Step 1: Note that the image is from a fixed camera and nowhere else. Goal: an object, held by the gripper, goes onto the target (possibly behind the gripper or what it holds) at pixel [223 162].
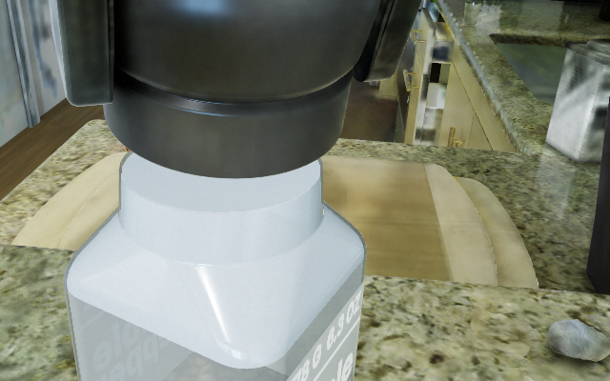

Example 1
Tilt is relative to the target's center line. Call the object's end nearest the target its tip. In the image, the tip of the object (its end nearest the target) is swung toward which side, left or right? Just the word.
left

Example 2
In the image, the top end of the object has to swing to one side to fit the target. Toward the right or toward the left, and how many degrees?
Toward the left, 3°

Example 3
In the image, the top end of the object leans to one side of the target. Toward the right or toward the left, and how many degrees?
Toward the right, 3°

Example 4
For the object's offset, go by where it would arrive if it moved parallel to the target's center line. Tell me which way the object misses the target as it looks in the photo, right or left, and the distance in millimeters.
Right, 1 millimeter

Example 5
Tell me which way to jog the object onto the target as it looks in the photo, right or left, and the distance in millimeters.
Left, 1 millimeter

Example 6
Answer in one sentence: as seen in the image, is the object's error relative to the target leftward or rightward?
Its error is rightward.

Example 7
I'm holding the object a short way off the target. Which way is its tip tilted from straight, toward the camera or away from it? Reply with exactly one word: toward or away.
away
